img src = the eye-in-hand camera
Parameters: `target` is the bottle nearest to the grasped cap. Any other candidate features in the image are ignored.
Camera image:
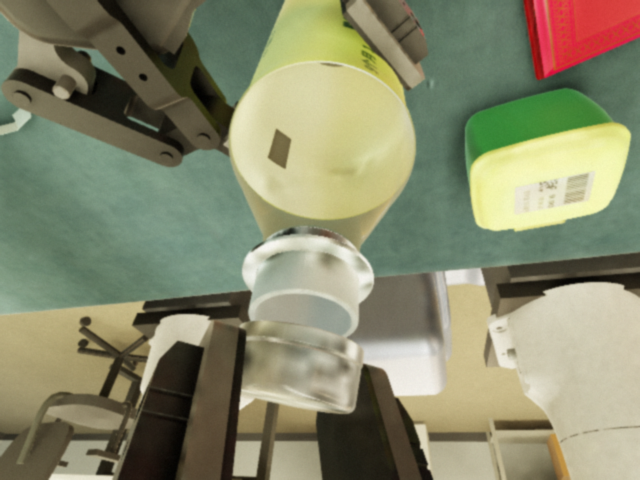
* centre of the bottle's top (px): [303, 321]
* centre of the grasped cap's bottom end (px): [300, 341]
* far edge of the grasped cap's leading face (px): [300, 354]
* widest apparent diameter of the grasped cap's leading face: 128 px
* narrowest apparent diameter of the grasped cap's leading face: 29 px
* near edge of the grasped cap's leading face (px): [301, 324]
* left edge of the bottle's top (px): [247, 315]
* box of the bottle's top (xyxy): [248, 290, 358, 345]
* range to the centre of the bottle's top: 8.4 cm
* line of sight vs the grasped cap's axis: 77 degrees
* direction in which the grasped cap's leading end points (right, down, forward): [0.18, -0.86, 0.48]
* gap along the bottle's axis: 4 mm
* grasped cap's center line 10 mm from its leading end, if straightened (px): [296, 387]
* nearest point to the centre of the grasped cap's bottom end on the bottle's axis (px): [301, 337]
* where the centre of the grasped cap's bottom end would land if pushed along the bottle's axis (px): [302, 324]
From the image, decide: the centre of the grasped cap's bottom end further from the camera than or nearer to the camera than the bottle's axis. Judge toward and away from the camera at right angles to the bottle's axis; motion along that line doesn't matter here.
further
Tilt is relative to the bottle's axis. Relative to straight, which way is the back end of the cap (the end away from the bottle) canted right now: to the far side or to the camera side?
Far side
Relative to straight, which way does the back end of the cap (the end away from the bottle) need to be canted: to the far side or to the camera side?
Camera side
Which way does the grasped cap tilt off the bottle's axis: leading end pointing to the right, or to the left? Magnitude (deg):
6 degrees right
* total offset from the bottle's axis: 2 mm
